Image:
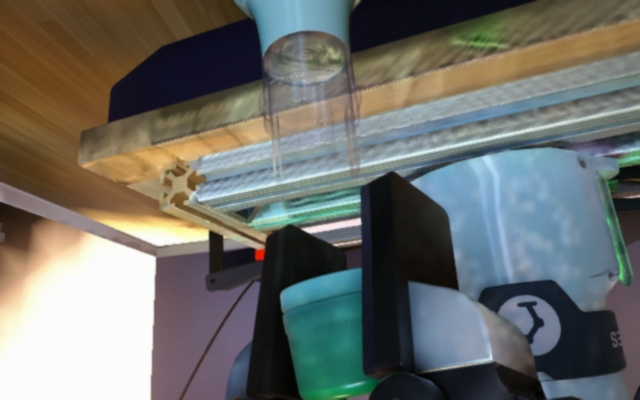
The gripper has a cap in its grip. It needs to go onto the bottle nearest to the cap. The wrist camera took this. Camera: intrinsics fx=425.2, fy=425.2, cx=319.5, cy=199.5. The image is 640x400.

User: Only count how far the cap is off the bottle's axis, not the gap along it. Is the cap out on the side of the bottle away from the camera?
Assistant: No
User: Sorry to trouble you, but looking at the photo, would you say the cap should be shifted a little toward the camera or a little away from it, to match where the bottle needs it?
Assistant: away
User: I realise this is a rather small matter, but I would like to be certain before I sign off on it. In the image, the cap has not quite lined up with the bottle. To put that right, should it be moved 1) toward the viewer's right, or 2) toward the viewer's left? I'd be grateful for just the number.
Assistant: 2
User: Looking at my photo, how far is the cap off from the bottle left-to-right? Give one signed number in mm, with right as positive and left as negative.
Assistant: +3 mm
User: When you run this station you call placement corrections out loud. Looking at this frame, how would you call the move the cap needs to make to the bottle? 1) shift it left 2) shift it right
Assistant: 1
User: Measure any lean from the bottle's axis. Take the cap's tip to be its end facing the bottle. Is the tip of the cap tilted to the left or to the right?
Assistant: The tip is tilted to the left.
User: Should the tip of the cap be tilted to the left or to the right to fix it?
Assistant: The tip should be tilted to the right.
